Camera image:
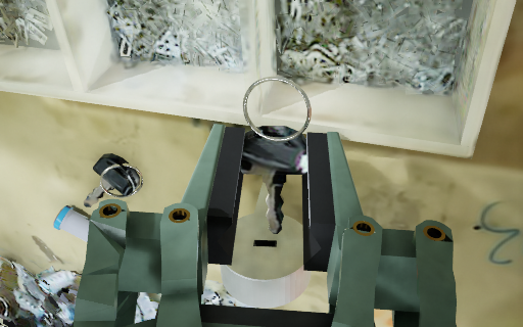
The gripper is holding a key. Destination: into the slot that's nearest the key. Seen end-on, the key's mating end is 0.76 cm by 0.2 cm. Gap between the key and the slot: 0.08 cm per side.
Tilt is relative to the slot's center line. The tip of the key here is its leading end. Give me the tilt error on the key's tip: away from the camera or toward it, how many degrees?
Away from the camera, 2°

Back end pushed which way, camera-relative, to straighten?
Away from the camera.

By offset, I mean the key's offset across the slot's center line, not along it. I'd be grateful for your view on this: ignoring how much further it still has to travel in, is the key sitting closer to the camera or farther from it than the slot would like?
closer

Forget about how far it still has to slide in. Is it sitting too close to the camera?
Yes

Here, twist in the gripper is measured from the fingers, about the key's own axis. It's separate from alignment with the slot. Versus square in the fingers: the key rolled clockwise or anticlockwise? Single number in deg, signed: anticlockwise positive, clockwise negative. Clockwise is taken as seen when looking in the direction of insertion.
0
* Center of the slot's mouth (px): (265, 243)
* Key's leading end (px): (275, 232)
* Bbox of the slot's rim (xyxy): [254, 240, 275, 246]
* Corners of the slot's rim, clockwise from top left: (255, 240), (275, 240), (275, 246), (254, 245)
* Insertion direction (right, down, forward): [0.02, 0.80, 0.60]
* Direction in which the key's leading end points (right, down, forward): [0.03, 0.78, 0.62]
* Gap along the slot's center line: 9.3 mm
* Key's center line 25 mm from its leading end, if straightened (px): (275, 188)
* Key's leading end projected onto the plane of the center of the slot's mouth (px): (275, 247)
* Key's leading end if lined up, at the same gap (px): (264, 228)
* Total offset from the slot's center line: 5.3 mm
